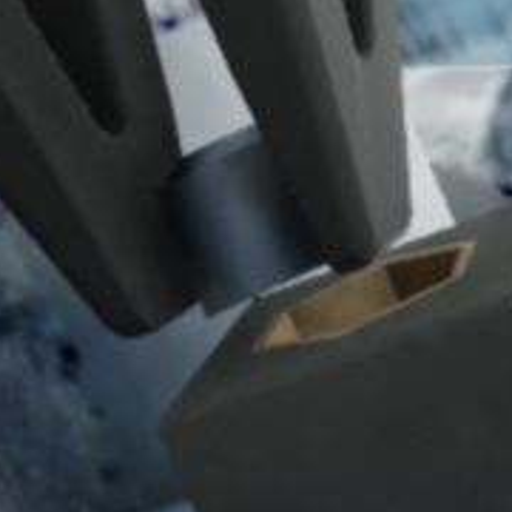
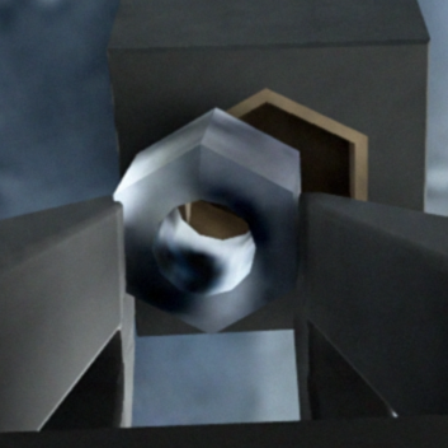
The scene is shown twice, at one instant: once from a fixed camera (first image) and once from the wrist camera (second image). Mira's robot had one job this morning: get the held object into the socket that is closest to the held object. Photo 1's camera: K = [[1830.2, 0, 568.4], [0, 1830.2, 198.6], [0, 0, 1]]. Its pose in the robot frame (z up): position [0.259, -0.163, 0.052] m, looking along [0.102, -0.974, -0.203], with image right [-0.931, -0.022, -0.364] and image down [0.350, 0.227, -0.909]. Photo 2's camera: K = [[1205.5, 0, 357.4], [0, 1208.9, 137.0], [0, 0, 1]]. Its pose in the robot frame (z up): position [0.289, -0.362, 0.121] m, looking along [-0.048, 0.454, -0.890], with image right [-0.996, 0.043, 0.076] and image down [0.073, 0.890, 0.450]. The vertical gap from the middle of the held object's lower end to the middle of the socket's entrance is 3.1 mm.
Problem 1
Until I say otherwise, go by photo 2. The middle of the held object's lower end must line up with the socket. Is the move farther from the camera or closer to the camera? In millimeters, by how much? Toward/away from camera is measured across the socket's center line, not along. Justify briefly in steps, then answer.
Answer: Photo 2: leading end at [220, 197], socket at [270, 189]
Photo 1: leading end at [302, 275], socket at [365, 295]
Let g be the gap along the axis, d the offset away from photo 2's camera, and s the offset to the right in photo 2
s ≈ -4.6 mm
In photo 2 it looks 0.6 mm out along the axis: 0.49 g + 0.87 d + 0.04 s = 0.6
In photo 1 it looks 3.5 mm out along the axis: 0.98 g - 0.2 d - 0.07 s = 3.5
Solving: g = 3.1 mm, d = -0.8 mm
Answer: 0.8 mm farther

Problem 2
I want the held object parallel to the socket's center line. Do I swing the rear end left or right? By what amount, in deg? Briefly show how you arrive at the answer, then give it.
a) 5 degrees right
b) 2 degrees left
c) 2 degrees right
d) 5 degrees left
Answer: Leading end at [220, 197]
10 mm back along its center line: [207, 237]
If it were straight, that would be at [217, 256]
The difference has a component of 10.3 px left
At about 11.98 px/mm, that's 10.3 / 11.98 = 0.9 mm
Its rear end leans asin(0.9 / 10) = 5° that way, so its leading end points right
Answer: a

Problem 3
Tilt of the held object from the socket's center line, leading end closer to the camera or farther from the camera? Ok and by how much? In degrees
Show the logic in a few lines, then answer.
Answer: Leading end at [220, 197]
10 mm back along its center line: [207, 237]
If it were straight, that would be at [217, 256]
The difference has a component of 17.0 px closer to the camera
At about 10.17 px/mm, that's 17.0 / 10.17 = 1.7 mm
Its rear end leans asin(1.7 / 10) = 10° that way, so its leading end points farther from the camera
Answer: 10 degrees farther

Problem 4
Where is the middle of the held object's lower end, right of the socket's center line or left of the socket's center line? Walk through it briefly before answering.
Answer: Leading end at [220, 197], socket at [270, 189]
Gap along the axis ≈ 3.1 mm
Pushed straight in, it lands at [221, 180]
Its miss has a component of 49.0 px left
Scale that way ≈ 10.65 px/mm
Offset = 49.0 / 10.65 = 4.6 mm
Answer: left
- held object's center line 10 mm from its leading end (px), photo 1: [250, 163]
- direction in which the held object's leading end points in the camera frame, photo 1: [0.42, 0.91, 0.02]
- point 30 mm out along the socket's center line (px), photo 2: [275, 392]
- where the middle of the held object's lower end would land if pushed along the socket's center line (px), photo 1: [317, 309]

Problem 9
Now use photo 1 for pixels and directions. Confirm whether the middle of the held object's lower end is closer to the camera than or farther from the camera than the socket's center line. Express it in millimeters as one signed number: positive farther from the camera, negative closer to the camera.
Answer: +2.4
